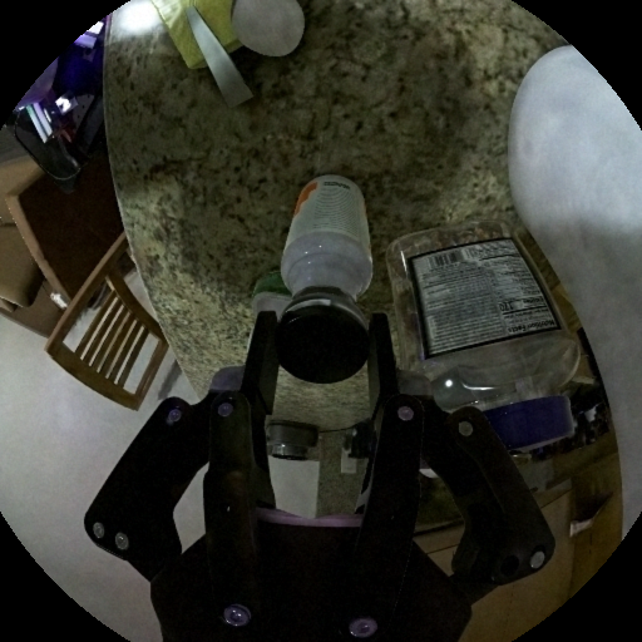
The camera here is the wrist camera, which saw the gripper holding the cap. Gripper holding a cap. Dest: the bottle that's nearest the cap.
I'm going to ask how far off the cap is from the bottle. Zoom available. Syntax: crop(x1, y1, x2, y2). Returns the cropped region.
crop(260, 260, 390, 390)
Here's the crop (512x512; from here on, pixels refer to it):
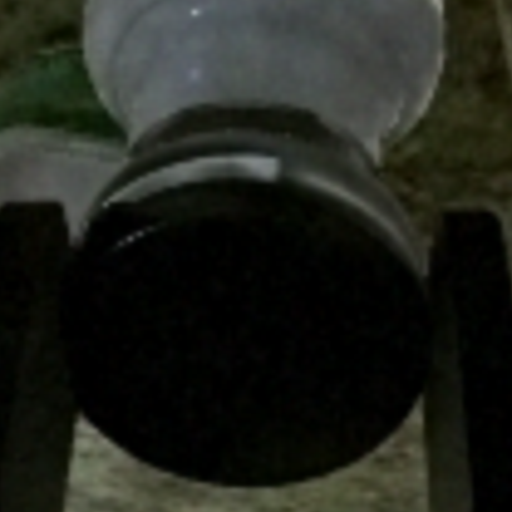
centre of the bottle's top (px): (251, 188)
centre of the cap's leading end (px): (247, 283)
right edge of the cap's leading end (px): (421, 297)
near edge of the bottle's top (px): (258, 99)
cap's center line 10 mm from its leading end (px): (241, 339)
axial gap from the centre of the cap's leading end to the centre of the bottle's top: 14.0 mm
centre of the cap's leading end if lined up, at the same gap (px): (244, 285)
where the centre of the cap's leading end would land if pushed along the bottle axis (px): (254, 186)
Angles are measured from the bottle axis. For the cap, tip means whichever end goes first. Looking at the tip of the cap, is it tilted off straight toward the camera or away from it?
Away
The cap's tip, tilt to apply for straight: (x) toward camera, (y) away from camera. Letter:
x
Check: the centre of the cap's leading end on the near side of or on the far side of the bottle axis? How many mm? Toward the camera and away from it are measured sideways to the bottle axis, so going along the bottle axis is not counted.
near side, 0.4 mm
